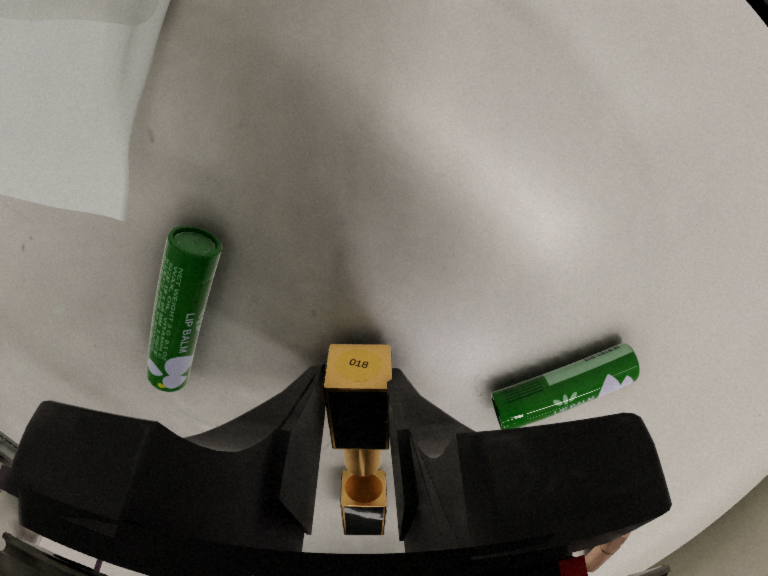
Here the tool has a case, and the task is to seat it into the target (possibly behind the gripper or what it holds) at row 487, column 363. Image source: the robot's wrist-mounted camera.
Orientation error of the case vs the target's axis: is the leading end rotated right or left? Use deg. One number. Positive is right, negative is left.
1
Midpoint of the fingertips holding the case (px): [359, 362]
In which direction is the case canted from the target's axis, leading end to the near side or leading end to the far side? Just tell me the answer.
Far side
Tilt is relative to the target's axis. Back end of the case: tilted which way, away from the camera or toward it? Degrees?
Toward the camera, 4°
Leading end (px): [363, 466]
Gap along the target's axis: 2.0 cm
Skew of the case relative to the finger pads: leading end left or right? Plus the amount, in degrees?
0°
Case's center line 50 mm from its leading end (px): [360, 398]
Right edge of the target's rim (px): [382, 487]
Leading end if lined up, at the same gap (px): [363, 465]
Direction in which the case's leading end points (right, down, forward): [-0.02, 0.85, 0.53]
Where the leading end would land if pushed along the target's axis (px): [363, 488]
